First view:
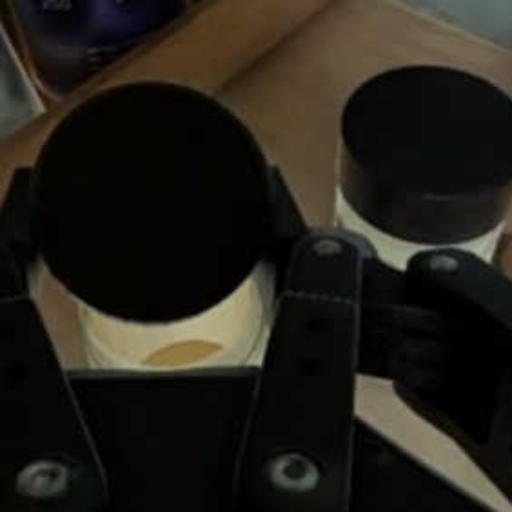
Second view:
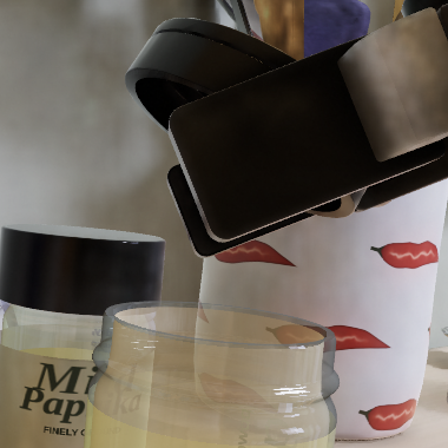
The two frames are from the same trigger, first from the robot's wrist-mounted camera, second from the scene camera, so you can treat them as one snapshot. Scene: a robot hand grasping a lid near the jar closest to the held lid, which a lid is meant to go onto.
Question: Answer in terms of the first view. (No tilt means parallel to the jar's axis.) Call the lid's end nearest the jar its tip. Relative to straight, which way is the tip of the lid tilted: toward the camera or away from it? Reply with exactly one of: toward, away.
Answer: away
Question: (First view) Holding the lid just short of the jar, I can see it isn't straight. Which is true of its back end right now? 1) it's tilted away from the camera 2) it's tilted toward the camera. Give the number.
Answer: 2
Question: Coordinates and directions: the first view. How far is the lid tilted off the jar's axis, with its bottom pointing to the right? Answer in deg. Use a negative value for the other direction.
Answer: -5
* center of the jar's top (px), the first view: (167, 287)
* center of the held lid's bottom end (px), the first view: (150, 206)
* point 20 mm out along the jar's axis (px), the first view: (158, 241)
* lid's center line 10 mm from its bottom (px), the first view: (152, 196)
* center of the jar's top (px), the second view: (218, 319)
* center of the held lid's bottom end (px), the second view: (235, 148)
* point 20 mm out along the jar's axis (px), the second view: (229, 217)
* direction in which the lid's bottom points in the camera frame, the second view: [-0.53, 0.85, -0.06]
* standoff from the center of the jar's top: 33 mm
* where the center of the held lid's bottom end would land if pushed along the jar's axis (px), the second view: (217, 319)
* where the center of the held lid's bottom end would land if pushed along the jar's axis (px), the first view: (167, 286)
